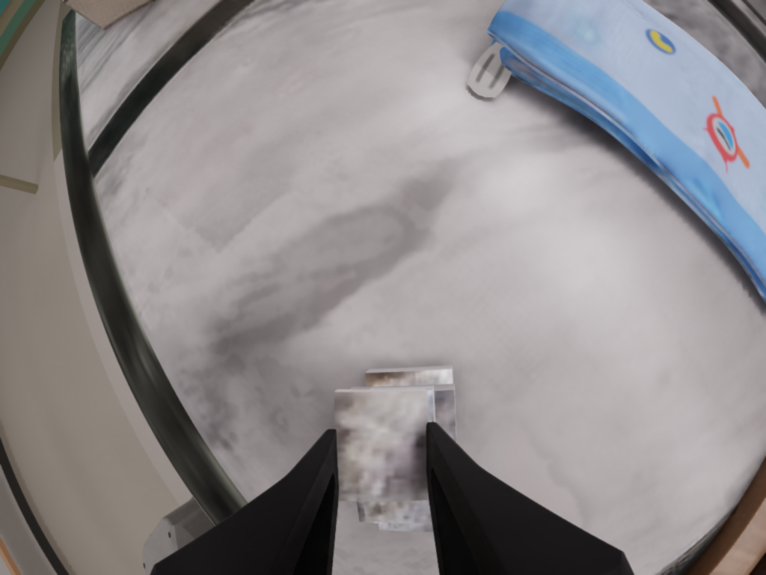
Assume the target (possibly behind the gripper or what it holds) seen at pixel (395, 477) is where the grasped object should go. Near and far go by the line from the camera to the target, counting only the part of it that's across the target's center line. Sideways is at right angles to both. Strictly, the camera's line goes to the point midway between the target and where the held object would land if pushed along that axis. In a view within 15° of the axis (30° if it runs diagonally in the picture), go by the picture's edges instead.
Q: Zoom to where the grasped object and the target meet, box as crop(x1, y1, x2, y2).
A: crop(210, 185, 600, 575)
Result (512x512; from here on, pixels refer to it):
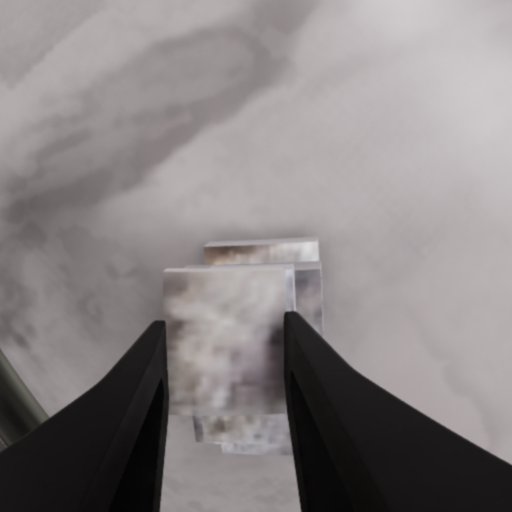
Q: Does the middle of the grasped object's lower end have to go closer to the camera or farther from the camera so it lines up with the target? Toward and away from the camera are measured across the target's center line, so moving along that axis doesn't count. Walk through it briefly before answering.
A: Leading end at [225, 338], target at [243, 383]
Gap along the axis ≈ 26.4 mm
Pushed straight on, it lands at [243, 306]
Its miss has a component of 70.4 px closer to the camera
Scale that way ≈ 2.69 px/mm
Offset = 70.4 / 2.69 = 26.2 mm
=> farther
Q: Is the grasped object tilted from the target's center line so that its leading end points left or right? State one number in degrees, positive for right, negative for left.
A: -8
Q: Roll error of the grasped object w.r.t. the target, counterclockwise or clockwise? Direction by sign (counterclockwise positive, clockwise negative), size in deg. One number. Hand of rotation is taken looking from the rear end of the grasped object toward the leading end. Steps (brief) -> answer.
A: Across its leading end, its midline runs from [168, 338] to [281, 336]
Matched to the target, that would run from [168, 340] to [281, 334]
So it's rolled about 3° clockwise
=> -3
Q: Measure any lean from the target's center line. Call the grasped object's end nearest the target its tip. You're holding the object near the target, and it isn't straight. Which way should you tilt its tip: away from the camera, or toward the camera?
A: toward
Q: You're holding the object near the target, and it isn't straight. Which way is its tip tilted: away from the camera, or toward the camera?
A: away
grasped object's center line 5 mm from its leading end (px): [225, 343]
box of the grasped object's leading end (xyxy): [167, 266, 281, 402]
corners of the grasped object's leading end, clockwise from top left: [167, 268], [281, 266], [281, 401], [170, 402]
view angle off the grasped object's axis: 15°
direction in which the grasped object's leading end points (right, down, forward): [0.00, 0.19, 0.98]
